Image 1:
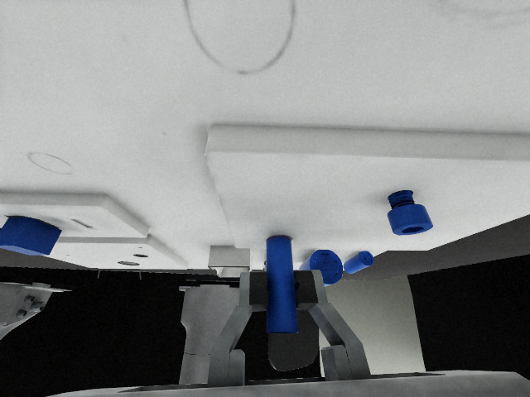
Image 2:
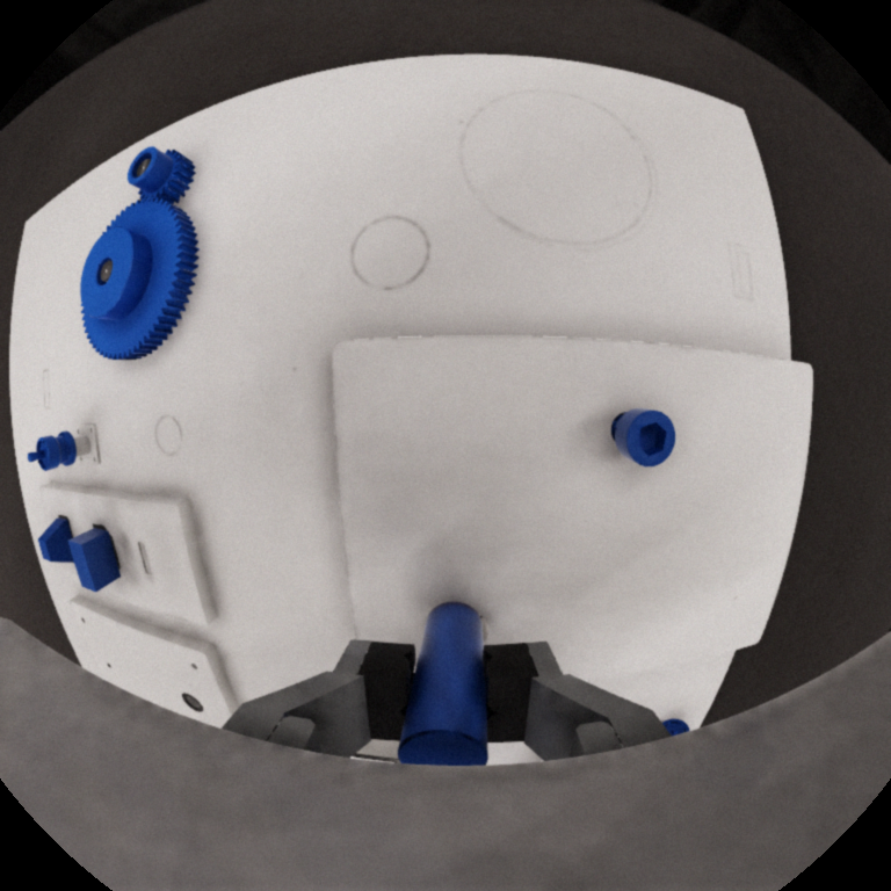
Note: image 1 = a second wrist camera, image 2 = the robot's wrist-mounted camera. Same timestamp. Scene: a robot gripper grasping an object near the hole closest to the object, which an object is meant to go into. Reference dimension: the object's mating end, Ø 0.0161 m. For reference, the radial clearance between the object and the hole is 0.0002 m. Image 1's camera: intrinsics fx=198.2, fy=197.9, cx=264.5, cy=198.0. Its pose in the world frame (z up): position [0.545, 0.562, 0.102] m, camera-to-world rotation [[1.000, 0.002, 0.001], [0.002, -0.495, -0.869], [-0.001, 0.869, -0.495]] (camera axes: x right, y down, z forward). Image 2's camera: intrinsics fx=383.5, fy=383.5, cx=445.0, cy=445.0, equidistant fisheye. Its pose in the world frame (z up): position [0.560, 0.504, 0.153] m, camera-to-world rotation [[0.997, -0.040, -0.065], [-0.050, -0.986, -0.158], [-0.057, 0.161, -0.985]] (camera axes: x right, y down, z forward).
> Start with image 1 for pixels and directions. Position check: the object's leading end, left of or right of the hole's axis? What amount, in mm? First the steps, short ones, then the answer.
Leading end at [278, 240], hole at [280, 239]
Gap along the axis ≈ 1.6 mm
Pushed straight in, it lands at [278, 237]
Its miss has a component of 1.7 px left
Scale that way ≈ 1.52 px/mm
Offset = 1.7 / 1.52 = 1.1 mm
Answer: 1.1 mm left
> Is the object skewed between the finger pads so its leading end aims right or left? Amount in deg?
2° right
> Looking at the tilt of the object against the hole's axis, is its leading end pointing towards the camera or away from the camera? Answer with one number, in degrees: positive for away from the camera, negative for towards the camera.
5
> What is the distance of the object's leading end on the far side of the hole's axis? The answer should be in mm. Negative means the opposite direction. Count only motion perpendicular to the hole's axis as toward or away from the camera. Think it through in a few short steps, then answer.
Image 1: leading end at [278, 240], hole at [280, 239]
Image 2: leading end at [454, 624], hole at [459, 631]
Let g be the gap along the axis, d the offset away from image 1's camera, and s the offset to the right in image 1
s ≈ -1.1 mm
In image 1 it looks 0.4 mm out along the axis: 0.95 g + 0.31 d = 0.4
In image 2 it looks -1.8 mm out along the axis: 0.6 g + 0.79 d - 0.11 s = -1.8
Solving: g = 1.6 mm, d = -3.7 mm
Answer: -3.7
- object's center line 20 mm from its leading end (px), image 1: [280, 271]
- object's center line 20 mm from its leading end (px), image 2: [451, 665]
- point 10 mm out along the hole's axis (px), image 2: [458, 652]
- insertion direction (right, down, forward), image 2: [0.06, -0.16, 0.99]
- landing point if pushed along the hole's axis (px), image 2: [454, 621]
